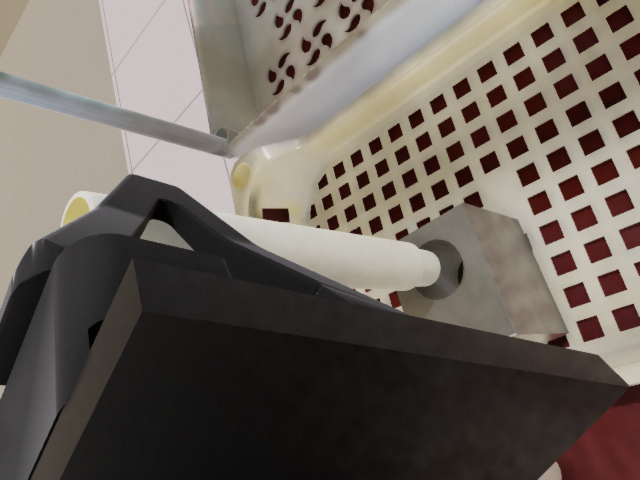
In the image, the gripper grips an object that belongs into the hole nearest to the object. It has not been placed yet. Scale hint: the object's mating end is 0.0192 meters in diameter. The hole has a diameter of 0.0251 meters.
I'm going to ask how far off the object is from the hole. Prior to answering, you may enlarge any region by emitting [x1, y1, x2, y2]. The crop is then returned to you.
[350, 180, 530, 360]
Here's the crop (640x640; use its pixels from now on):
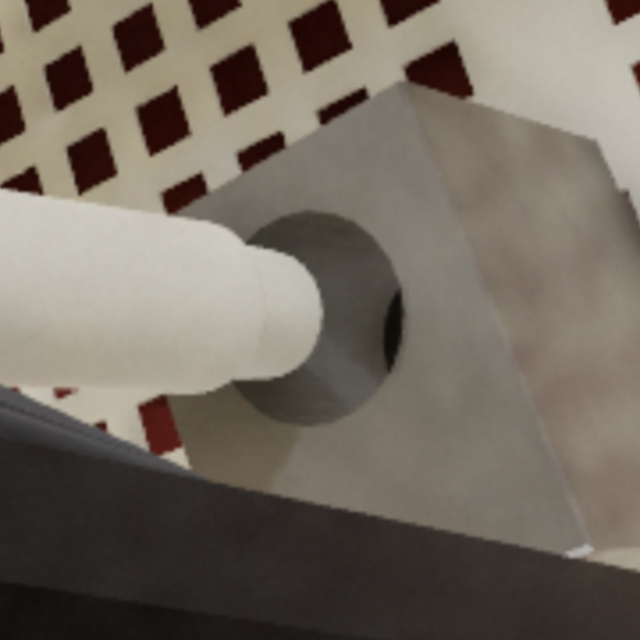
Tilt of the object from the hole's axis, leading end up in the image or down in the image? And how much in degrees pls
Up, 1 deg
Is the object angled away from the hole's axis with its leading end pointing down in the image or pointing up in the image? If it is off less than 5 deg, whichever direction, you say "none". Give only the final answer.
none
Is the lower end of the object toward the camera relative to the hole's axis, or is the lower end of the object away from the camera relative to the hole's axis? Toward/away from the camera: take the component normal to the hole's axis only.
Away
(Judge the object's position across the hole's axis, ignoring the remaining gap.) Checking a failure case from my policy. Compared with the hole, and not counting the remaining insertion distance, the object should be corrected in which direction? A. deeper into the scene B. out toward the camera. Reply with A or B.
B
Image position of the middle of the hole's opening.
x=306, y=318
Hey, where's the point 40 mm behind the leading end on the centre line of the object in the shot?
x=44, y=292
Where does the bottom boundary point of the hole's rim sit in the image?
x=292, y=425
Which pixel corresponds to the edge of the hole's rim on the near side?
x=403, y=330
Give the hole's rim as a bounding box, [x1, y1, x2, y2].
[215, 210, 403, 427]
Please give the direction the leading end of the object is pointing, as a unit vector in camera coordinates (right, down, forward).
[0.70, 0.09, 0.71]
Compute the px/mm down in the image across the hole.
8.6
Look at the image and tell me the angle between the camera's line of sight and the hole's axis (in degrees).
32 deg
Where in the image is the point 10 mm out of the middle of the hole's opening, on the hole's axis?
x=258, y=311
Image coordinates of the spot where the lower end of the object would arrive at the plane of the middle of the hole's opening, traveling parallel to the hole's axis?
x=288, y=317
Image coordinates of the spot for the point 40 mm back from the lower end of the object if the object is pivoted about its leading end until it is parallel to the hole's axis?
x=49, y=286
